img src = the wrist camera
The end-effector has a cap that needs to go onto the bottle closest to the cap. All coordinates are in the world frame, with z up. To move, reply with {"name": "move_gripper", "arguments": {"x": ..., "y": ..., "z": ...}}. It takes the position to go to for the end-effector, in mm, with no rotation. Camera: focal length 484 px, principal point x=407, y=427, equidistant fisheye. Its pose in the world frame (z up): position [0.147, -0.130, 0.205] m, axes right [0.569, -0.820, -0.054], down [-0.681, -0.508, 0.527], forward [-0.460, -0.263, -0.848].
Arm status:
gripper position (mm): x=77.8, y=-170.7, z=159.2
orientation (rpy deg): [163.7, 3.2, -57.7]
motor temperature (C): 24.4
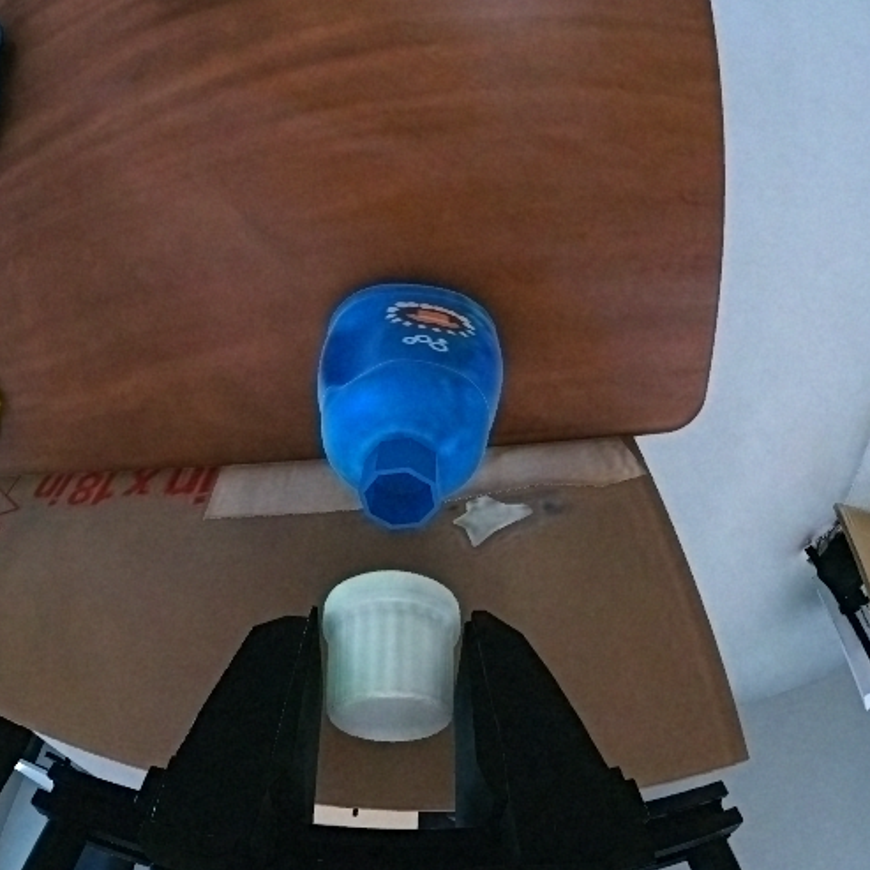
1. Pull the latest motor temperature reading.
24.4 C
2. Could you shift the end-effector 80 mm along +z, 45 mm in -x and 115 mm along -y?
{"name": "move_gripper", "arguments": {"x": 32.8, "y": -285.7, "z": 239.2}}
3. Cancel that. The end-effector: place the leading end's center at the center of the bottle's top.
{"name": "move_gripper", "arguments": {"x": 76.9, "y": -170.3, "z": 125.0}}
